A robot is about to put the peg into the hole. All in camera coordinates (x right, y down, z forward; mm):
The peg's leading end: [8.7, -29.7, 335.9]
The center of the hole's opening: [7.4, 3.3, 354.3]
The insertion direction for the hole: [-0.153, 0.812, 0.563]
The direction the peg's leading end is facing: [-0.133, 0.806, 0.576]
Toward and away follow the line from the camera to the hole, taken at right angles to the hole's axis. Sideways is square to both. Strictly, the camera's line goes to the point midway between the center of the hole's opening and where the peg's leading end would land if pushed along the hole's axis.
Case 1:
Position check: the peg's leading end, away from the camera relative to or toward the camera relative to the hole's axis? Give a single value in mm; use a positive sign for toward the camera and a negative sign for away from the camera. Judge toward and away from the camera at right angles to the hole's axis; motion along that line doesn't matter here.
-3.1
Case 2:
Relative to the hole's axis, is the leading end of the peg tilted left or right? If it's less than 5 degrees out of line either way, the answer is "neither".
neither
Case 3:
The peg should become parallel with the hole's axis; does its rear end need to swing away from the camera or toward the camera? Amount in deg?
1 degree away
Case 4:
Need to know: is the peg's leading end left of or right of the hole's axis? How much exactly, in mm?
4.8 mm left
